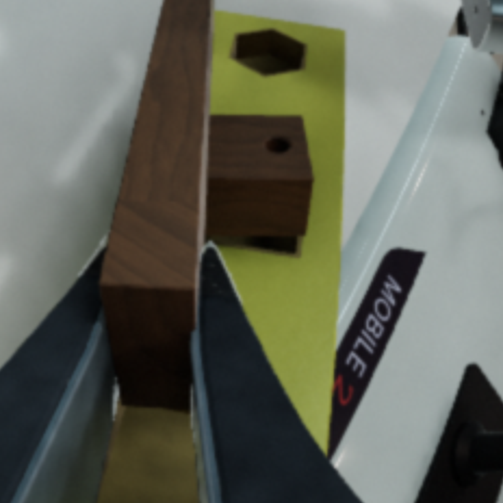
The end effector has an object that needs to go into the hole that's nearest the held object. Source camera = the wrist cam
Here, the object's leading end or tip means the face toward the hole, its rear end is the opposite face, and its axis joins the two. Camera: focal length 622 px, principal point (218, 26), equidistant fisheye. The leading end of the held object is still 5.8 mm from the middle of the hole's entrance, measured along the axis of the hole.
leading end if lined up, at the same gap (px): (242, 189)
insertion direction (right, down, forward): [-0.07, 0.83, 0.55]
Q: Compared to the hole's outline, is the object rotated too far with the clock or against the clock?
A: against
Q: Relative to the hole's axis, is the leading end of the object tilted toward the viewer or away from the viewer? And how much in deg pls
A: toward, 8 degrees
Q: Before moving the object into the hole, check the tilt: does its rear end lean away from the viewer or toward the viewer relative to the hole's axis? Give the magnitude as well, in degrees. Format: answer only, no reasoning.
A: away, 8 degrees
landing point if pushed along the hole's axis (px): (241, 214)
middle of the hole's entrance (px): (240, 202)
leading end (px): (243, 201)
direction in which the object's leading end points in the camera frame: [-0.01, 0.90, 0.43]
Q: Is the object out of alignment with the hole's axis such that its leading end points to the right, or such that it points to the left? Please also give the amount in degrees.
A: right, 4 degrees
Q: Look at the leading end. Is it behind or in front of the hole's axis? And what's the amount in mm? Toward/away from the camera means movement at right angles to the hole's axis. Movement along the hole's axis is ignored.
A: in front, 5 mm
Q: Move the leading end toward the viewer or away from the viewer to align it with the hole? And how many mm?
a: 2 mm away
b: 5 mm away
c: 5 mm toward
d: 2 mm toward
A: b
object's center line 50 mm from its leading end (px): (251, 40)
